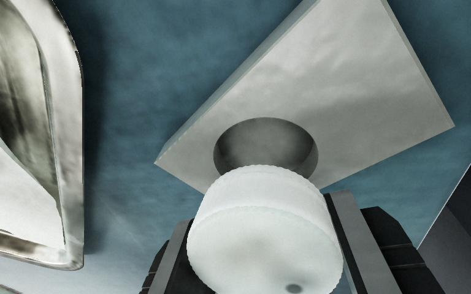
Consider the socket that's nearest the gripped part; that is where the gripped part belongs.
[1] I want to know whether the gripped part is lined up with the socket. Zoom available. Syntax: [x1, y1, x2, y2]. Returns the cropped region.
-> [100, 14, 380, 294]
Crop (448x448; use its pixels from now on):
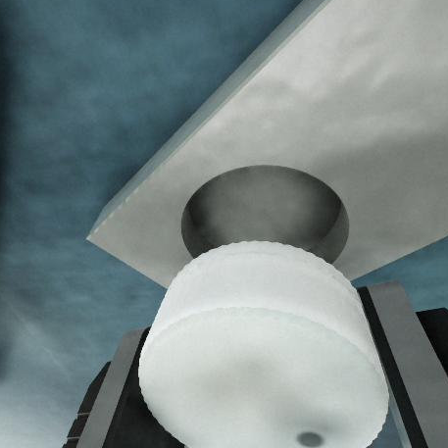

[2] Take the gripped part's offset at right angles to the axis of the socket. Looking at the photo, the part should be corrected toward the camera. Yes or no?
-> Yes

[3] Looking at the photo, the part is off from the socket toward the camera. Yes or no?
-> No

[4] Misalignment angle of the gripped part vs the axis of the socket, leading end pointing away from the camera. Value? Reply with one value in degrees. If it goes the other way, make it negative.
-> 13.8

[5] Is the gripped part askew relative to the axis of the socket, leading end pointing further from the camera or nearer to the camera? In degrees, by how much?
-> Further, 13.8°

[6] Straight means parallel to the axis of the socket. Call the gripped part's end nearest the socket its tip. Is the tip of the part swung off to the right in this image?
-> Yes.

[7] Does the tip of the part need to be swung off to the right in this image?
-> No.

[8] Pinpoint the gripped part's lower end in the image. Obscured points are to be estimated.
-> [260, 324]

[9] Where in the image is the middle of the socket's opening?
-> [262, 235]

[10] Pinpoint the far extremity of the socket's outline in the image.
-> [262, 287]

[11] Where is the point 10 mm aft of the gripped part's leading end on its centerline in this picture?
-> [258, 364]

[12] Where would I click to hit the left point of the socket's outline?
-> [181, 235]

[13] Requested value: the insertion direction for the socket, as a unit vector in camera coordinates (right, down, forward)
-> [0.10, -0.64, 0.76]

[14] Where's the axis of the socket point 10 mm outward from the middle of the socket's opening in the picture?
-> [262, 265]

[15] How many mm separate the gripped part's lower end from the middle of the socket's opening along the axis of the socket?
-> 23.3 mm

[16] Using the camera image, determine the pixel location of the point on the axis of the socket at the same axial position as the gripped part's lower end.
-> [262, 315]

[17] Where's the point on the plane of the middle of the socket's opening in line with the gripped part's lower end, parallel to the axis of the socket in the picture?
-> [260, 244]
